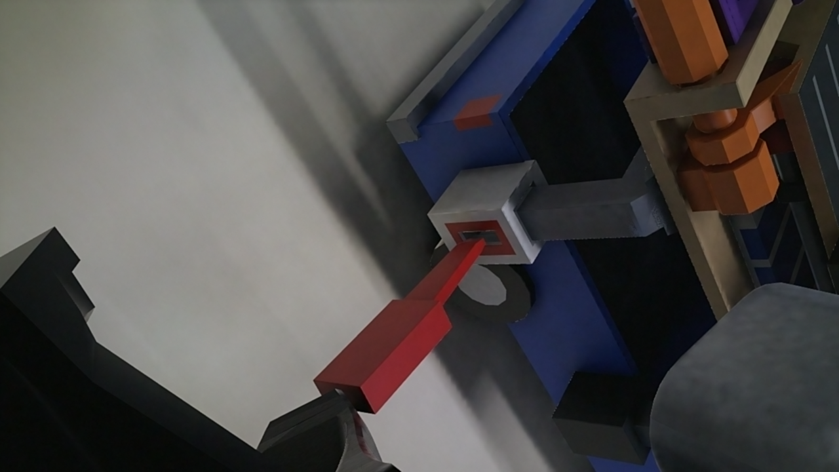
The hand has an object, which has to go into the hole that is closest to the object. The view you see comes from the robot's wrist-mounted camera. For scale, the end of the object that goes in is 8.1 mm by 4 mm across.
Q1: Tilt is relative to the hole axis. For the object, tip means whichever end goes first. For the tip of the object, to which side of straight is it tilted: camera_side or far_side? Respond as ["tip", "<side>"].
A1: ["tip", "far_side"]
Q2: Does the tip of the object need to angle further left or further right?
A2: Further left
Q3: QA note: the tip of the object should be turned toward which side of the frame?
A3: Left
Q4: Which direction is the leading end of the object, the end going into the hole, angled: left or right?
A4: right
